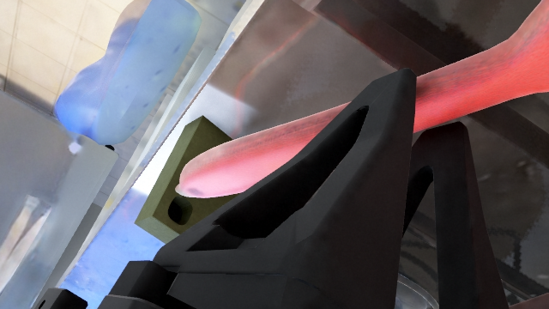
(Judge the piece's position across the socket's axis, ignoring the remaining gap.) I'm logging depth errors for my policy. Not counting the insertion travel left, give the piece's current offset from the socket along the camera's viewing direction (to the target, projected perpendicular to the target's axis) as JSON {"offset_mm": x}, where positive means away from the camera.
{"offset_mm": -2}
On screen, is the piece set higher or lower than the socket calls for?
higher
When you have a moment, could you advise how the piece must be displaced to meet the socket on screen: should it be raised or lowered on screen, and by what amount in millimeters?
Lowered, 10 mm
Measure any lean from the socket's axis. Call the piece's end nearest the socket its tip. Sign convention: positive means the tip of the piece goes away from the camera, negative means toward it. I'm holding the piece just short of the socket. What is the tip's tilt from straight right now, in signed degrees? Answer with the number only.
7
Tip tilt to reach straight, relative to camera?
7° toward the camera.
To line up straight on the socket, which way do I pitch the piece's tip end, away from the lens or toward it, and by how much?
Toward the lens, 7°
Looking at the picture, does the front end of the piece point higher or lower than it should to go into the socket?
higher
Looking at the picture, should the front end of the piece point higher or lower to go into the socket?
lower
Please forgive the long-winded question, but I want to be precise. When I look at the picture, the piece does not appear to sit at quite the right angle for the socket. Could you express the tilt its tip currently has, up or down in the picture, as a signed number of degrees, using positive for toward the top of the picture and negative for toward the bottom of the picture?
+2°
